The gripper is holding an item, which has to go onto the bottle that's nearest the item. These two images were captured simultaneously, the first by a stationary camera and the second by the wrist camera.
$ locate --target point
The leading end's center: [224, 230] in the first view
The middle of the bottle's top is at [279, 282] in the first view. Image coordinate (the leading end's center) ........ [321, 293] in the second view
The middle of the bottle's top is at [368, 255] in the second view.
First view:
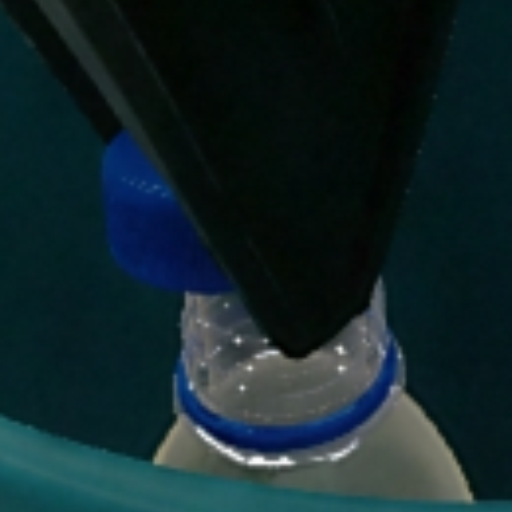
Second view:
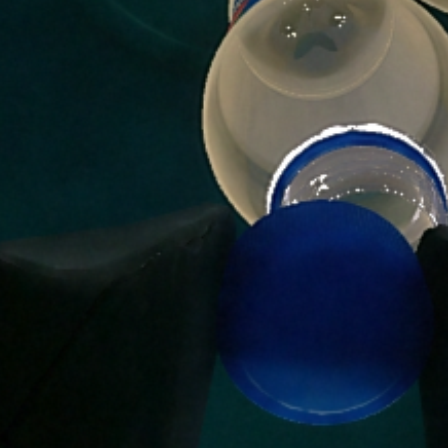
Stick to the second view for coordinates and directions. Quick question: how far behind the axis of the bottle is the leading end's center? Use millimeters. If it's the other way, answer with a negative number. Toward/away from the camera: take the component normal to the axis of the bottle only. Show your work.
The second view: leading end at [321, 293], bottle at [368, 255]
The first view: leading end at [224, 230], bottle at [279, 282]
Let g be the gap along the axis, d the offset away from the second view's camera, and s the offset to the right in the second view
s ≈ -8.1 mm
In the second view it looks 4.0 mm out along the axis: 0.52 g + 0.85 d + 0.06 s = 4.0
In the first view it looks 7.7 mm out along the axis: 0.81 g - 0.37 d - 0.46 s = 7.7
Solving: g = 5.7 mm, d = 1.8 mm
Answer: 1.8

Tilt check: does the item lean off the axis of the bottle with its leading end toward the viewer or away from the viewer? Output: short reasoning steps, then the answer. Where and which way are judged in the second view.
If it were straight, the item would be seen about 33° from end-on
It's seen about 29° from end-on
Its back end leans 33 - 29 = 4° toward the viewer, so its leading end points away from the viewer
Answer: away

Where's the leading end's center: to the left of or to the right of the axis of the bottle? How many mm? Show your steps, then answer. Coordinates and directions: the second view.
Leading end at [321, 293], bottle at [368, 255]
Gap along the axis ≈ 5.7 mm
Pushed straight on, it lands at [318, 273]
Its miss has a component of 51.7 px to the left
Scale that way ≈ 6.42 px/mm
Offset = 51.7 / 6.42 = 8.1 mm
Answer: left, 8.1 mm

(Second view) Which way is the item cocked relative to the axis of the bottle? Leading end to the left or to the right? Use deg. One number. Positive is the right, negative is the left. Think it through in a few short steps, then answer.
Leading end at [321, 293]
10 mm back along its center line: [324, 328]
If it were straight, that would be at [325, 333]
The difference has a component of 0.3 px to the left
At about 7.28 px/mm, that's 0.3 / 7.28 = 0.0 mm
Its back end leans asin(0.0 / 10) = 0° that way
Answer: 0
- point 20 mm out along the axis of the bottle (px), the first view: [261, 146]
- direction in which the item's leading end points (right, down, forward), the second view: [0.01, -0.36, 0.93]
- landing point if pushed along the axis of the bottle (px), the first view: [229, 266]
